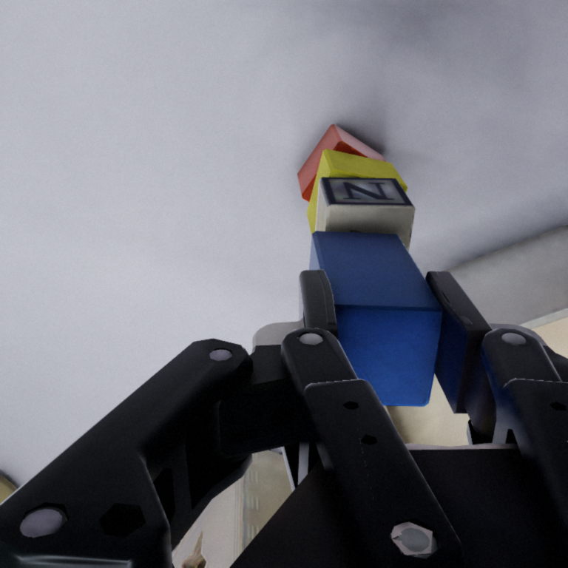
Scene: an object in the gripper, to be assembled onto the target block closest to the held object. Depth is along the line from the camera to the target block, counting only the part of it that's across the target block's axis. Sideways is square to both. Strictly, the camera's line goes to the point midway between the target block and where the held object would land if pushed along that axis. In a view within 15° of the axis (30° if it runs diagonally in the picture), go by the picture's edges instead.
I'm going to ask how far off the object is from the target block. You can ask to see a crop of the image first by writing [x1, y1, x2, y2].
[190, 130, 450, 390]
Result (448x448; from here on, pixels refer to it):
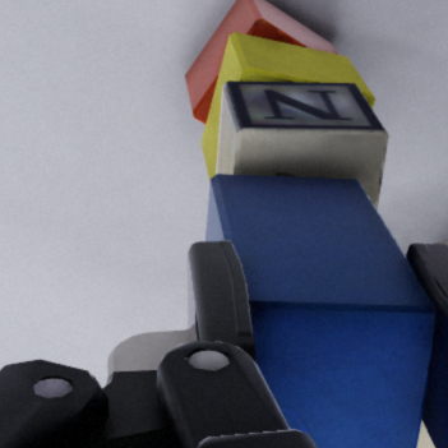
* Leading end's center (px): (278, 245)
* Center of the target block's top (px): (306, 200)
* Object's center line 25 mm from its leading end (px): (296, 299)
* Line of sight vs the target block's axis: 27°
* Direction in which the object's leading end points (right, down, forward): [-0.03, -0.40, 0.92]
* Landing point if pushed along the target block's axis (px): (275, 235)
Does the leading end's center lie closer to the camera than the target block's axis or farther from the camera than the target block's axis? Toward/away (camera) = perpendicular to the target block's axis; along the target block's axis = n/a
Farther
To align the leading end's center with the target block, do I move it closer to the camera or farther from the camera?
Closer
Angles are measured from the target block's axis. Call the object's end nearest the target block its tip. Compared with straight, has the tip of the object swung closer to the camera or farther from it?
farther
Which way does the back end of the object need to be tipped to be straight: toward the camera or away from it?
The back end needs to be tipped away from the camera.
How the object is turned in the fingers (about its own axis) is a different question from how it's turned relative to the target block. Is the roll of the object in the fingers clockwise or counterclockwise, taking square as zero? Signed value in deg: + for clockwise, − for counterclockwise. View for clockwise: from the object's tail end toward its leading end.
2
